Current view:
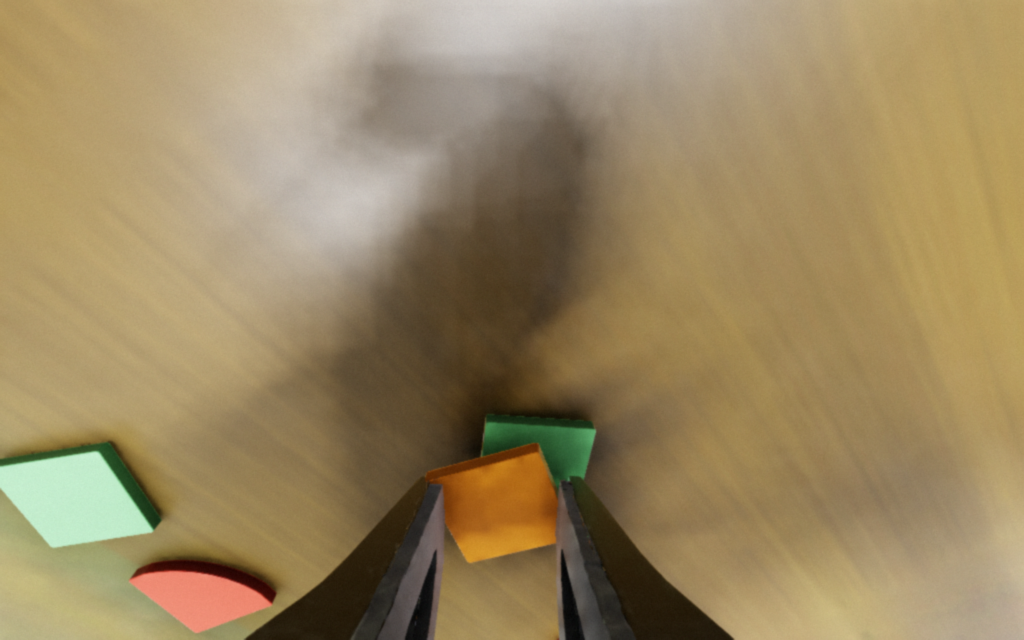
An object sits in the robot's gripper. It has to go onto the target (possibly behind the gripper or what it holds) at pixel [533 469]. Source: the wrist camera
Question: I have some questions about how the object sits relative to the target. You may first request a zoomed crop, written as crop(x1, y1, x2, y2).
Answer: crop(360, 340, 660, 640)
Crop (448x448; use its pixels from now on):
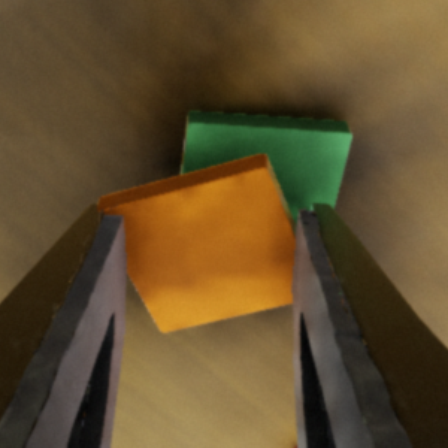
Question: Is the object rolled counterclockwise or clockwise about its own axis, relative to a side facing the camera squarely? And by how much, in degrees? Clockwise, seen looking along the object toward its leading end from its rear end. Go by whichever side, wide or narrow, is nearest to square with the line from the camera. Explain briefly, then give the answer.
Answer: Across its leading end, its midline runs from (132, 258) to (293, 218)
Square to the camera, that would run from (125, 233) to (297, 243)
So it's rolled about 23° counterclockwise
Answer: 23° counterclockwise
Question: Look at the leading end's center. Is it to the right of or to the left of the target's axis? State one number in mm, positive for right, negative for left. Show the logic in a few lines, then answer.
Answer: Leading end at (211, 238), target at (259, 193)
Gap along the axis ≈ 8.1 mm
Pushed straight on, it lands at (209, 197)
Its miss has a component of 50.6 px left
Scale that way ≈ 6.47 px/mm
Offset = 50.6 / 6.47 = 7.8 mm
Answer: -7.8
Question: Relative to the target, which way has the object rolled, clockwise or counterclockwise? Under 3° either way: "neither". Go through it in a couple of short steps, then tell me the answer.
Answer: Across its leading end, its midline runs from (132, 258) to (293, 218)
Matched to the target, that would run from (125, 229) to (296, 248)
So it's rolled about 27° counterclockwise
Answer: Counterclockwise
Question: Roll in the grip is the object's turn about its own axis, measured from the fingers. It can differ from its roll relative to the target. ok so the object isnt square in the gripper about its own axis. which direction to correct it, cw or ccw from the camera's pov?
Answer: cw
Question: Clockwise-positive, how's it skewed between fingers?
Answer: -21°
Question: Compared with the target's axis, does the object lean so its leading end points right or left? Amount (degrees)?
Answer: 5° right
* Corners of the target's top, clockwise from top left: (187, 122), (354, 133), (323, 255), (172, 248)
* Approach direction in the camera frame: [-0.06, -0.42, 0.90]
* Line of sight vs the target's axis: 44°
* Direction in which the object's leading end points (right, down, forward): [0.02, -0.41, 0.91]
